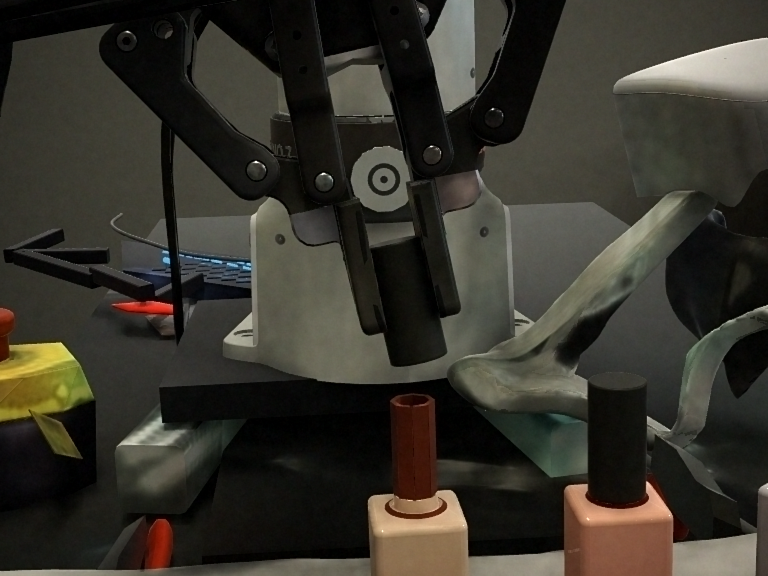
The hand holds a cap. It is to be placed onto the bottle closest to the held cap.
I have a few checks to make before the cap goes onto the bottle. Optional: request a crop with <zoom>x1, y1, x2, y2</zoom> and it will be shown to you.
<zoom>240, 260, 500, 520</zoom>
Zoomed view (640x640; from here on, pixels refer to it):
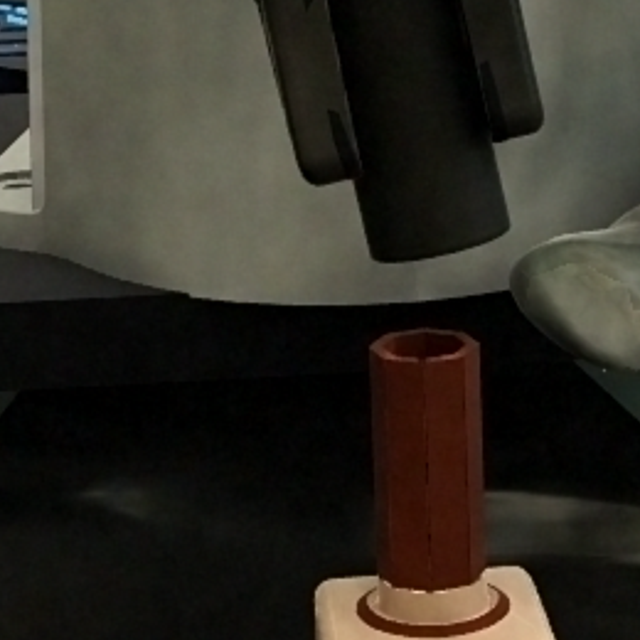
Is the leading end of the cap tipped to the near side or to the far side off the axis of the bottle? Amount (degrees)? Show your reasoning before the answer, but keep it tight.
If it were straight, the cap would be seen about 74° from end-on
It's seen about 80° from end-on
Its tail end leans 80 - 74 = 6° to the far side, so its leading end points to the near side
Final answer: Near side, 6°
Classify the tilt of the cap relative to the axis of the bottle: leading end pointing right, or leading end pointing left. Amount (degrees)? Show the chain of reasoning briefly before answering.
Leading end at (441, 243)
20 mm back along its center line: (403, 77)
If it were straight, that would be at (435, 76)
The difference has a component of 32.5 px left
At about 8.65 px/mm, that's 32.5 / 8.65 = 3.8 mm
Its tail end leans asin(3.8 / 20) = 11° that way, so its leading end points right
Final answer: Right, 11°
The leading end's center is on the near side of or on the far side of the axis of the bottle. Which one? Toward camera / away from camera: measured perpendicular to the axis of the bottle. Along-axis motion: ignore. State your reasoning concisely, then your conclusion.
Leading end at (441, 243), bottle at (424, 345)
Gap along the axis ≈ 10.9 mm
Pushed straight on, it lands at (444, 332)
Its miss has a component of 12.6 px to the far side
Scale that way ≈ 2.67 px/mm
Offset = 12.6 / 2.67 = 4.7 mm
Final answer: Far side
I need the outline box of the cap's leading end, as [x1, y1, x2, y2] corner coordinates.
[370, 223, 511, 263]
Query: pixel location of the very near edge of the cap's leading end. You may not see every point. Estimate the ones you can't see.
(440, 256)
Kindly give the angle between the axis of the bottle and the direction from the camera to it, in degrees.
72°
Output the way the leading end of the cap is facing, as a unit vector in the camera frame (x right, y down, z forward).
[0.22, 0.97, 0.11]
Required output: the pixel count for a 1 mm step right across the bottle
8.6
